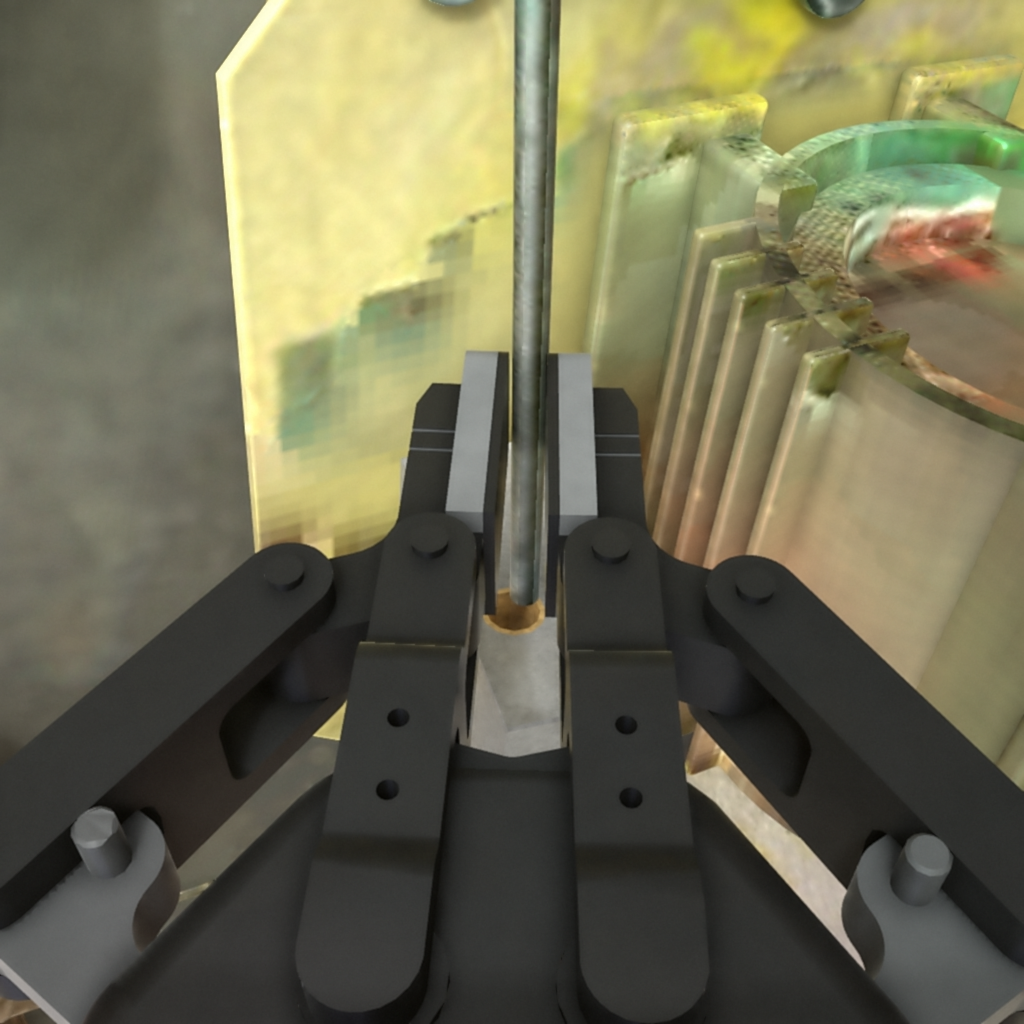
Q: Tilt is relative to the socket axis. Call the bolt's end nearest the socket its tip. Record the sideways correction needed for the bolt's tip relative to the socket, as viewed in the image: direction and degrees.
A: Left, 3.5°

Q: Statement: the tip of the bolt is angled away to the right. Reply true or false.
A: true

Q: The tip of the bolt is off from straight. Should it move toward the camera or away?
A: toward

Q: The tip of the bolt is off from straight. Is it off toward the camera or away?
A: away

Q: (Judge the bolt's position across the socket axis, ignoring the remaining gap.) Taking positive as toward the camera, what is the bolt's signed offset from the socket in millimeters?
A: -1.8 mm

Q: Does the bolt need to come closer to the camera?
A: Yes.

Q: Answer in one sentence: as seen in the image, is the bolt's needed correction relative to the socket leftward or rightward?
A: Its needed correction is leftward.

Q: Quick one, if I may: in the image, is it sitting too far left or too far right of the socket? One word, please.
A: right
